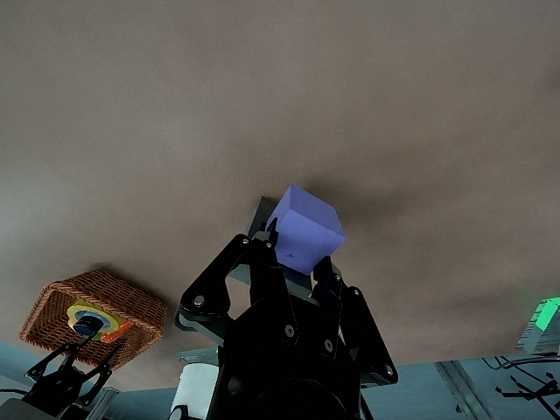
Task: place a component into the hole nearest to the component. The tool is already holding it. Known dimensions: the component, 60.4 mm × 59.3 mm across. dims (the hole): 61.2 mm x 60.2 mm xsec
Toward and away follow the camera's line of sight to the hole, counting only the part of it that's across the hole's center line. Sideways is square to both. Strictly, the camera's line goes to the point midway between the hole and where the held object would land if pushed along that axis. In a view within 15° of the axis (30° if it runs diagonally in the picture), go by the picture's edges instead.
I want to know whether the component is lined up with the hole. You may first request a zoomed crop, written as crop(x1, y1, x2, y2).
crop(210, 190, 350, 330)
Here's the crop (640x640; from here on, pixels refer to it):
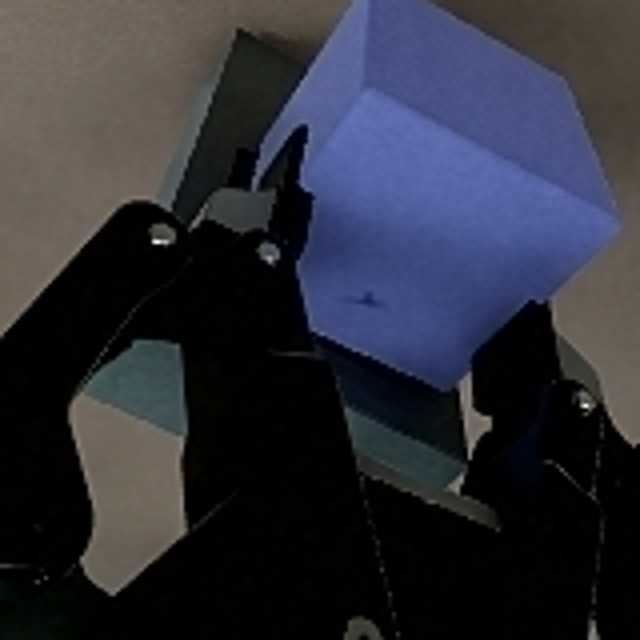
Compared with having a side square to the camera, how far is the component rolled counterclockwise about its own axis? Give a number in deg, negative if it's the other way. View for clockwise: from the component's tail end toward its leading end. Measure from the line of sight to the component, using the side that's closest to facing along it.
23
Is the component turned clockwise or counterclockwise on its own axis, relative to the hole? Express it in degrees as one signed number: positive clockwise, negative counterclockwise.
0
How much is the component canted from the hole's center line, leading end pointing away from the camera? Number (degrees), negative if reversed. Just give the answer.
5
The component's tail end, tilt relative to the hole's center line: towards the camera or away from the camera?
Towards
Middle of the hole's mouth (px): (323, 258)
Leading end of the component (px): (345, 256)
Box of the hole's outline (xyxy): [199, 144, 426, 398]
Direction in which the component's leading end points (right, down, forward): [-0.49, 0.73, 0.48]
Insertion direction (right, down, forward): [-0.53, 0.74, 0.41]
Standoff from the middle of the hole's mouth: 4.1 mm
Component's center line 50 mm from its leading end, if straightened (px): (460, 118)
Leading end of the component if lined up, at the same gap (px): (331, 248)
